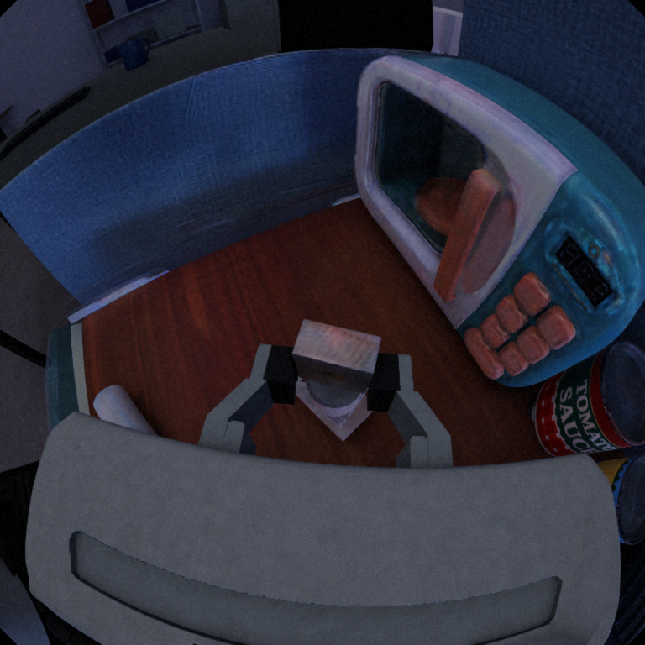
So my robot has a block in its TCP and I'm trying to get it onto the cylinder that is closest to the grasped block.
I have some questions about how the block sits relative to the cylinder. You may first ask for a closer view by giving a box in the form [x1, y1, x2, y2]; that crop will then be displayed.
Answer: [300, 340, 420, 460]
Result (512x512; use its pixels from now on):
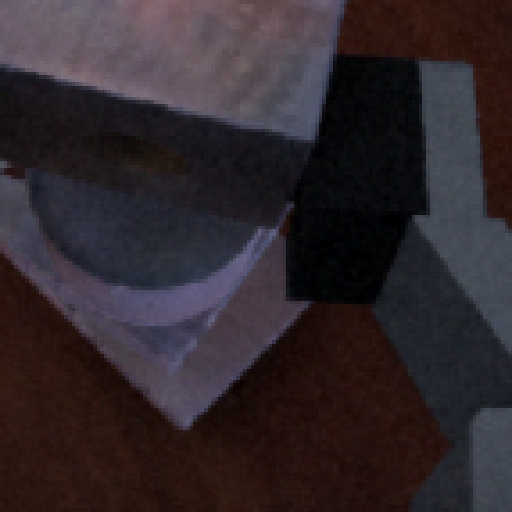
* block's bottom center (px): (152, 131)
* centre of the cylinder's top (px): (151, 167)
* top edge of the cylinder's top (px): (149, 48)
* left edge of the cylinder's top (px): (24, 168)
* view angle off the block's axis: 18°
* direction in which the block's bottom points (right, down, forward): [0.02, 0.46, 0.89]
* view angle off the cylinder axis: 14°
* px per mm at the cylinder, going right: 8.7

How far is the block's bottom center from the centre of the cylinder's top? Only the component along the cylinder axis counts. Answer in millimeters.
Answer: Hard to tell from nearly end-on: probably 8 to 24 mm. A look from the side would help.

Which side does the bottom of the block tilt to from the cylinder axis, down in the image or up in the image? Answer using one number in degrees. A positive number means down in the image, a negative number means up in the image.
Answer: +2

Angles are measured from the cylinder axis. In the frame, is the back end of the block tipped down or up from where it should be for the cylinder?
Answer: up

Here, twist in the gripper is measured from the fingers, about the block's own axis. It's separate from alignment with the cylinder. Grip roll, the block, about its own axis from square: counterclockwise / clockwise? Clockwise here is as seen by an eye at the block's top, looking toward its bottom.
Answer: clockwise

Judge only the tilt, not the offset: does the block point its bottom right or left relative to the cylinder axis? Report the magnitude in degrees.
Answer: 1° left
